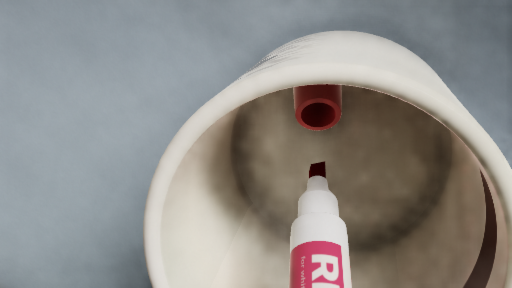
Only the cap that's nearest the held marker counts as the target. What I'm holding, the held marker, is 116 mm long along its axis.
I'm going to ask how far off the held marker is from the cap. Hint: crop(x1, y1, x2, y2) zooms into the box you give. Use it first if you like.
crop(180, 40, 410, 270)
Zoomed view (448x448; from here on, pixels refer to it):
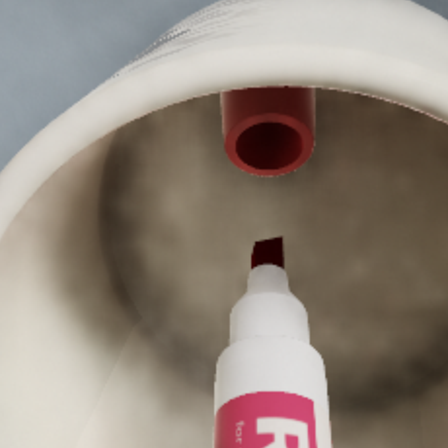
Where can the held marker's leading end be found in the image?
(270, 242)
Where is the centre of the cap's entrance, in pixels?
(269, 146)
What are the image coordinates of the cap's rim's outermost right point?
(303, 145)
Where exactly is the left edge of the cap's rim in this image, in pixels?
(235, 148)
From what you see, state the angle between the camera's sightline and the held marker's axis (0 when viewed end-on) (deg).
48.0°
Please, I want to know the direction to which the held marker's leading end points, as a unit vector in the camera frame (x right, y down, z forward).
[0.06, -0.72, 0.70]
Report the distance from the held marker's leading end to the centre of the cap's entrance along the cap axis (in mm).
24.3 mm
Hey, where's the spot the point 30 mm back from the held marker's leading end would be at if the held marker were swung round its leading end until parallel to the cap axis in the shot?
(276, 401)
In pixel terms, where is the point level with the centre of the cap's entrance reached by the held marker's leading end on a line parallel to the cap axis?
(266, 139)
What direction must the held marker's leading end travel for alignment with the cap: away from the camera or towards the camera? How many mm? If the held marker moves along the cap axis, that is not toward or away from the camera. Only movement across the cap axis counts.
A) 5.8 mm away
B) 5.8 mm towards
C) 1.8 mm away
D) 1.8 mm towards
C
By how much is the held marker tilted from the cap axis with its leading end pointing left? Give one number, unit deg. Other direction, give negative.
-0.3
